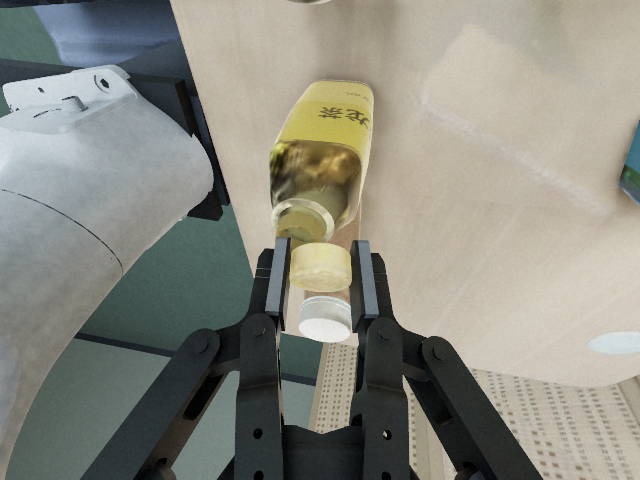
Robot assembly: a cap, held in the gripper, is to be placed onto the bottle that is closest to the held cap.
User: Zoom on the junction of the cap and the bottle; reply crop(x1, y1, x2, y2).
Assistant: crop(240, 140, 420, 320)
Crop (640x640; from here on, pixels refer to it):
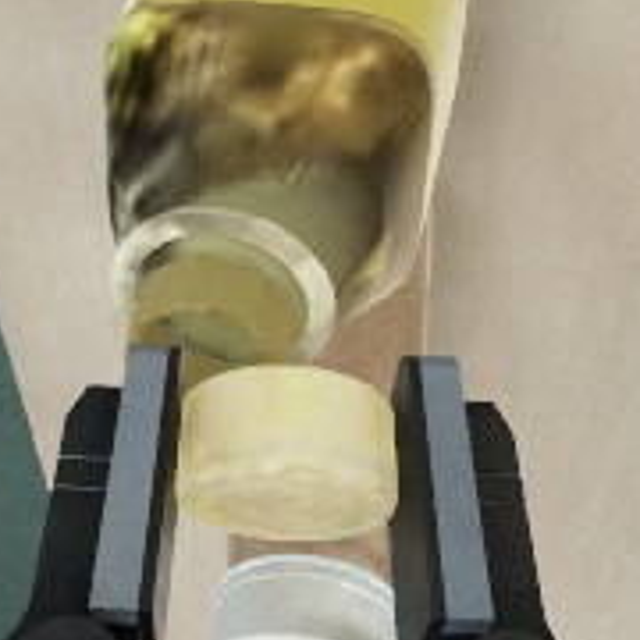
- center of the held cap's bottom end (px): (285, 411)
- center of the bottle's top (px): (203, 363)
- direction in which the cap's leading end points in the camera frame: [0.04, -0.87, 0.49]
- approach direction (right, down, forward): [0.18, -0.72, 0.67]
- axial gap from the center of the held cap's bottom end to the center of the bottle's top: 7 mm
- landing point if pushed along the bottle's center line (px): (294, 376)
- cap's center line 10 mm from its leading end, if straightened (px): (272, 468)
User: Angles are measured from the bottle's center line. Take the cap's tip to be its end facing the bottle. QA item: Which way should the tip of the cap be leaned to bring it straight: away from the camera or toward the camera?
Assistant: The tip should be leaned 11.9° away from the camera.
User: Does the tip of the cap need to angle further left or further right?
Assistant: Further right
